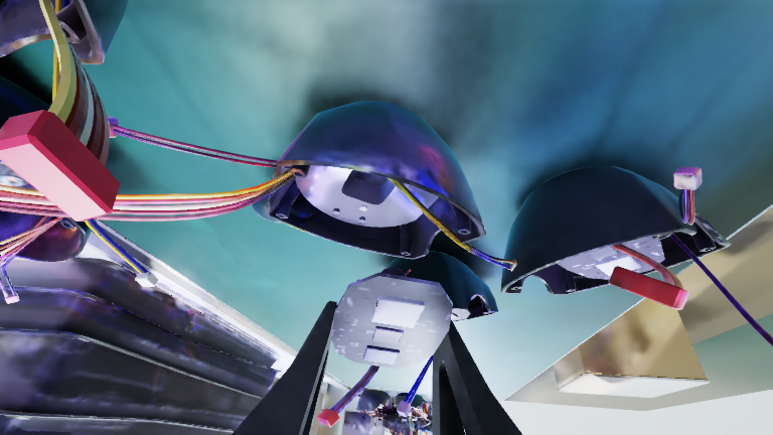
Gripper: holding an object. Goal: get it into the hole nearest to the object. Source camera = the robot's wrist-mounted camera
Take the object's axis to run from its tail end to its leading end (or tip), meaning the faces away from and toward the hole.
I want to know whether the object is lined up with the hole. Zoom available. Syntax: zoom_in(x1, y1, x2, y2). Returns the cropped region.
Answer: zoom_in(300, 120, 600, 420)
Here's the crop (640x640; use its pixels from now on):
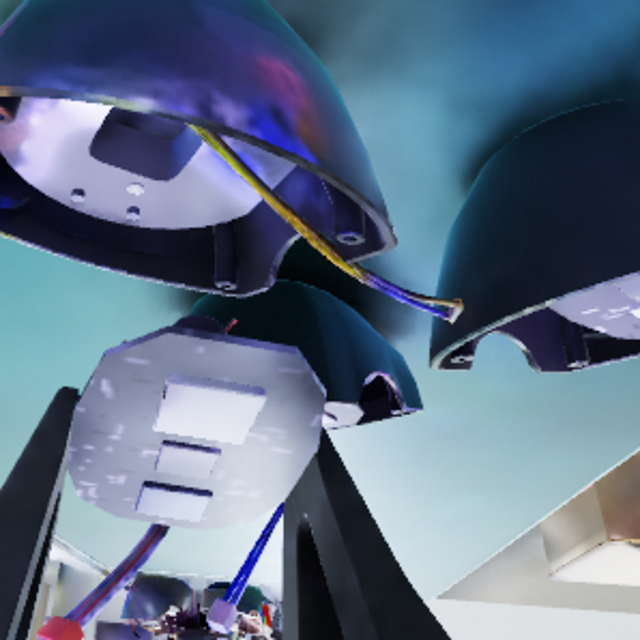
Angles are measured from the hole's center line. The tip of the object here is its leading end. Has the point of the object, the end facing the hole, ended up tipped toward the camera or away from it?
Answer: Away from it
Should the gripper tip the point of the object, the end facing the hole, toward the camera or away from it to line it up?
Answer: Toward the camera
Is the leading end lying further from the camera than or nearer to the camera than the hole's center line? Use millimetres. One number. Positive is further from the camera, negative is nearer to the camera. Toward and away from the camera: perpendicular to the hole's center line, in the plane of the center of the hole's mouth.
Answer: +11.1
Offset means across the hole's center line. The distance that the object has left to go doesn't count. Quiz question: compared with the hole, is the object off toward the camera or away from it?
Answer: Away from it
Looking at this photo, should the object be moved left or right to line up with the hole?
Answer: It should be moved left.
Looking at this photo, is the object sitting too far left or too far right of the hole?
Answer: It's sitting too far right.
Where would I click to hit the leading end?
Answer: (198, 330)
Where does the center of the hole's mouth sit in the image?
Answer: (145, 145)
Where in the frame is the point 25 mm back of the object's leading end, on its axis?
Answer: (189, 449)
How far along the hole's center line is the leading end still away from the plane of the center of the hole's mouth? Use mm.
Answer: 36.0 mm
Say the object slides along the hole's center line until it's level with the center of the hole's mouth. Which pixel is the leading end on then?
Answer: (209, 183)
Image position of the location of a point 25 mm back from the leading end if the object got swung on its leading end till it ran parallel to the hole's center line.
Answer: (188, 461)
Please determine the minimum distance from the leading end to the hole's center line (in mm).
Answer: 18.6 mm
